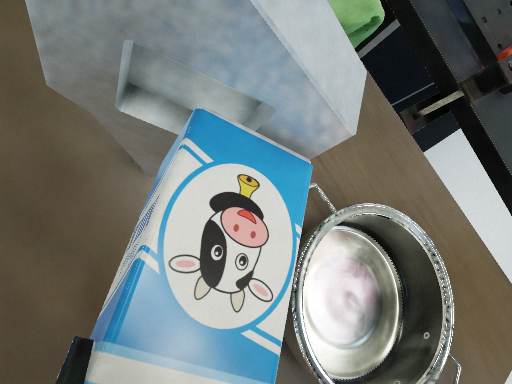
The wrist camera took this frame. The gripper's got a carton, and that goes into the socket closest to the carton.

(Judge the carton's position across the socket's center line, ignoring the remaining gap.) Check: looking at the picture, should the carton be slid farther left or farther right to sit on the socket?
Farther left
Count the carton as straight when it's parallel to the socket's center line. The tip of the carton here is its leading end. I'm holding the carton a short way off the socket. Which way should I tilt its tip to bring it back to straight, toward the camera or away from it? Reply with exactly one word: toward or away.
toward
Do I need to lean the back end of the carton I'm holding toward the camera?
No.
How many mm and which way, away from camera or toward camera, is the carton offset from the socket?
14 mm away from the camera.
